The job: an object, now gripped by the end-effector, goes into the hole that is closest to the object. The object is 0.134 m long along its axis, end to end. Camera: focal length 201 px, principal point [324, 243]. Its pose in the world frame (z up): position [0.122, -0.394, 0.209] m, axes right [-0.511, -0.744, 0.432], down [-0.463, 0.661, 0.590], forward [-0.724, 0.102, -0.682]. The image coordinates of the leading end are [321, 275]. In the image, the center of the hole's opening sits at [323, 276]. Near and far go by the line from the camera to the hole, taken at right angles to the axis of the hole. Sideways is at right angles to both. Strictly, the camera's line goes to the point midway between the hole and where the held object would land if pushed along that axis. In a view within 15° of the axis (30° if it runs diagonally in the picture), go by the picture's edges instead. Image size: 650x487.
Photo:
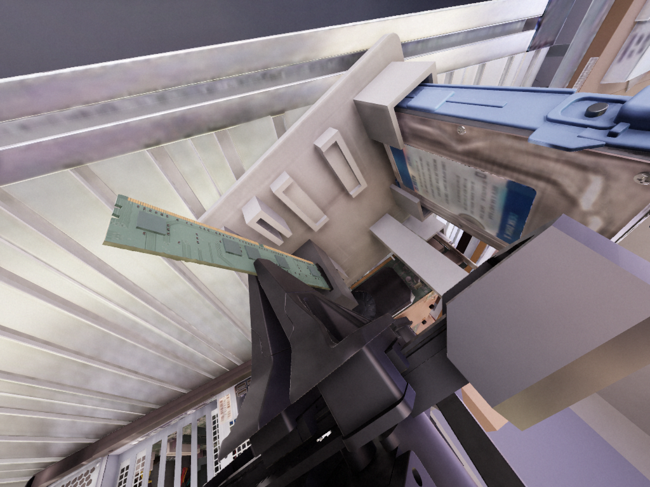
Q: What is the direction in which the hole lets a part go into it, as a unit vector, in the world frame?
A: [-1.00, 0.00, 0.00]
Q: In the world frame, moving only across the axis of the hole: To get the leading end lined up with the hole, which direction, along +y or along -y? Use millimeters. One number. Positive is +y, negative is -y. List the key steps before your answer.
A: Move down in the image ≈ -0.2 mm, along [0.00, 0.94, 0.35]
Move farther from the camera ≈ -0.1 mm, along [0.00, 0.35, -0.94]
y: -0.2 × 0.94 + -0.1 × 0.35 = -0.2 mm
So: -0.2
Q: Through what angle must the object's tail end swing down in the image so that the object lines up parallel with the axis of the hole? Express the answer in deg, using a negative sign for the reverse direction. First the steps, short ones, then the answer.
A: Leading end at [321, 275]
50 mm back along its center line: [279, 263]
If it were straight, that would be at [284, 251]
The difference has a component of 13.0 px down in the image
At about 1.46 px/mm, that's 13.0 / 1.46 = 8.9 mm
Its tail end leans asin(8.9 / 50) = 10° that way, so its leading end points up in the image
So: -10
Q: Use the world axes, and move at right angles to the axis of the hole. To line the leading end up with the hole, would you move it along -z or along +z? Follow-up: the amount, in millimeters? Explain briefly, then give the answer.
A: Move down in the image ≈ -0.2 mm, along [0.00, 0.94, 0.35]
Move farther from the camera ≈ -0.1 mm, along [0.00, 0.35, -0.94]
z: -0.2 × 0.35 + -0.1 × -0.94 = 0.0 mm
So: 0.0 mm
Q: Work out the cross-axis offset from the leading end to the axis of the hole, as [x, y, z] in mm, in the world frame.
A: [0.0, -0.2, 0.0]
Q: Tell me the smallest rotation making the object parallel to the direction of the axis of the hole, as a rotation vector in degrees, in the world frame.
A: [0, 6, -9]
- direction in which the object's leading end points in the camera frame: [0.57, 0.29, 0.77]
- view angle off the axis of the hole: 38°
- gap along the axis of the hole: 2.2 mm
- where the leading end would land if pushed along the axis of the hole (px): [323, 276]
